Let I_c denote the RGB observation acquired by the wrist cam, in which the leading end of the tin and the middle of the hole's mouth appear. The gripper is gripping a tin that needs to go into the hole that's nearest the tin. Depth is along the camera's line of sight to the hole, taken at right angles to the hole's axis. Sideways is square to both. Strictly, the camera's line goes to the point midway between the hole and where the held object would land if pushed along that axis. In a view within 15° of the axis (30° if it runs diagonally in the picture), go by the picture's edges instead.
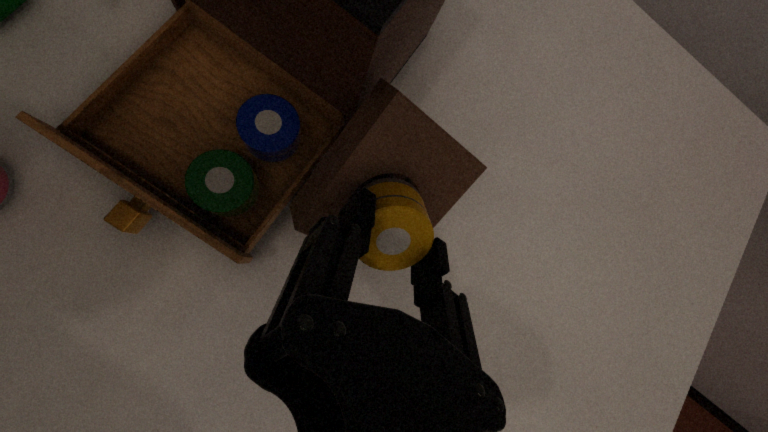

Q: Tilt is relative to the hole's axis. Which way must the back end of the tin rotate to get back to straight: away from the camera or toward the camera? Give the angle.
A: Away from the camera, 8°
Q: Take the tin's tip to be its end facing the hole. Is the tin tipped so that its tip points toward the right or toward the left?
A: Its tip points toward the right.
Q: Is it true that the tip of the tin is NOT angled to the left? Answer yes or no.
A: yes
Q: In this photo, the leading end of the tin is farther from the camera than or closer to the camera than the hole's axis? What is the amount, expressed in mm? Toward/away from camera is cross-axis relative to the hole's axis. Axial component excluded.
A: closer, 4 mm
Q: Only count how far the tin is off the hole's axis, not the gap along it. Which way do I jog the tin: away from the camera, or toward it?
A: away
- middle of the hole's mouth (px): (383, 209)
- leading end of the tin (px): (387, 209)
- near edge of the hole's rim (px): (366, 180)
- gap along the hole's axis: 7 mm
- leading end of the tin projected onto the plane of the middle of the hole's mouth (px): (382, 202)
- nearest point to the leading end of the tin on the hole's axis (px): (388, 216)
